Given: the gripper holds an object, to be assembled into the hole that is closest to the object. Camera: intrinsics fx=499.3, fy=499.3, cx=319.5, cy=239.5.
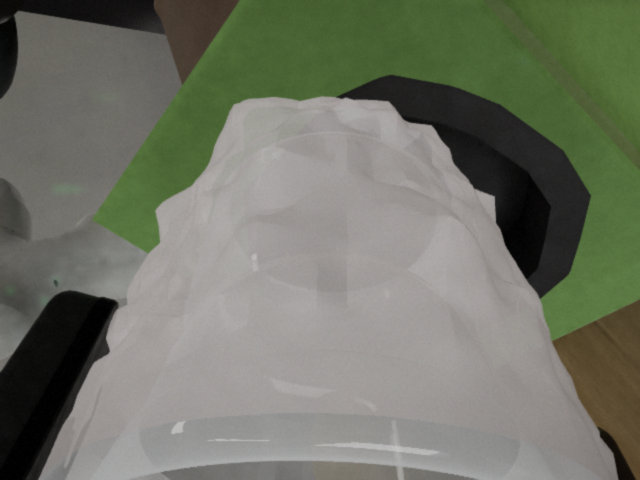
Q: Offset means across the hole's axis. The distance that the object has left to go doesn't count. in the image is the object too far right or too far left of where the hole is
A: too far left

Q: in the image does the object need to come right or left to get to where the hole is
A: right

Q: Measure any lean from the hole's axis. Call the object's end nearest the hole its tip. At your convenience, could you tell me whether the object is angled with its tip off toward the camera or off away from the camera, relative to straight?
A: Toward

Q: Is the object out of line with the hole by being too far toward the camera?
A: Yes

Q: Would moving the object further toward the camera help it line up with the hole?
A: No

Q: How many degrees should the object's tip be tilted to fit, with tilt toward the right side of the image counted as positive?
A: 5°

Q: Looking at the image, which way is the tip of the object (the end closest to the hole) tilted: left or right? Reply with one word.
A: left
